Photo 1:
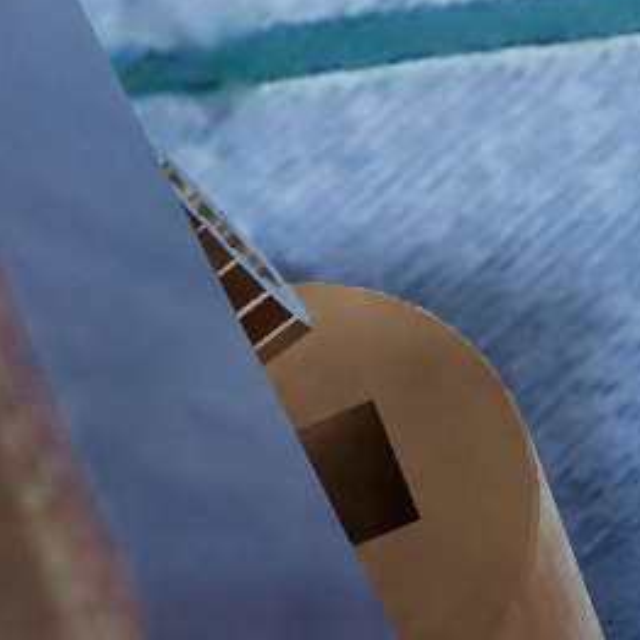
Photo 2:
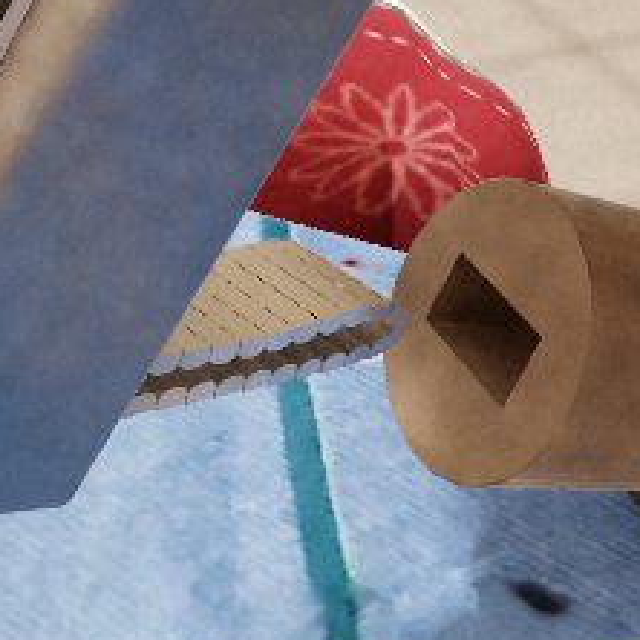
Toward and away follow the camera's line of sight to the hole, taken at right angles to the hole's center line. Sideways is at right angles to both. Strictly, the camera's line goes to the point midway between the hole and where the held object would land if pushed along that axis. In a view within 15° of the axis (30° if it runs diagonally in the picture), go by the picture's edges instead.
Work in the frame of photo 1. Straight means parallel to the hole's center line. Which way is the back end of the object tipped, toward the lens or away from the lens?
Away from the lens

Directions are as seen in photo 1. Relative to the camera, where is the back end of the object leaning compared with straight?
Away from the camera

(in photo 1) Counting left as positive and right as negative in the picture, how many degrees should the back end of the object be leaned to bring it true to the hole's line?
-13°

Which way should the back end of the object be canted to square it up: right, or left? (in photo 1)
It should be canted right.

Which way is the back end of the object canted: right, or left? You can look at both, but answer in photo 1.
It's canted left.

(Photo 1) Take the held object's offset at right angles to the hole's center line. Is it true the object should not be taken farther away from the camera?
No

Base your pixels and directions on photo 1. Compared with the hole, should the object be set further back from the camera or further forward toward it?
Further back

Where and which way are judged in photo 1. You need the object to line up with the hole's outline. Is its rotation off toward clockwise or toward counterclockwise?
It's off toward counterclockwise.

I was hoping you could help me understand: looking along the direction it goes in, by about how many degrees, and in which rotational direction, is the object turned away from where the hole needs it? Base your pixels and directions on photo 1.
7° counterclockwise

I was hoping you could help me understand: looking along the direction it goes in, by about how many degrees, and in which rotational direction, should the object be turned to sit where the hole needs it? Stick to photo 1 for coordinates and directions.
7° clockwise
